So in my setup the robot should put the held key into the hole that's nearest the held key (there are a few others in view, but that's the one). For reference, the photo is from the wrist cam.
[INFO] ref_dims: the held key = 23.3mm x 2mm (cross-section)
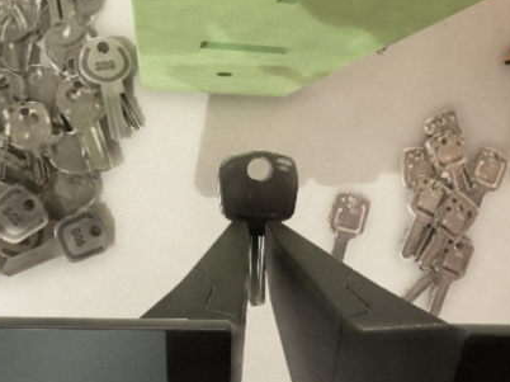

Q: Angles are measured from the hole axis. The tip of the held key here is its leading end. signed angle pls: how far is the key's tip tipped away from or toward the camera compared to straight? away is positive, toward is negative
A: -6°
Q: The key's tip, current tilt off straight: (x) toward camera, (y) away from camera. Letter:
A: x
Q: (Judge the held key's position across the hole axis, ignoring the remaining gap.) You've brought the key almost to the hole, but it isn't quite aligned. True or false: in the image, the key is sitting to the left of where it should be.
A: False
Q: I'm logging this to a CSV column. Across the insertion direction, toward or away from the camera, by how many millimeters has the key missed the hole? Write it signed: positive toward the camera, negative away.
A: 3
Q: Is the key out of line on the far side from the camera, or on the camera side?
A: On the camera side, 3 mm.
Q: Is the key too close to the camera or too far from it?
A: Too close
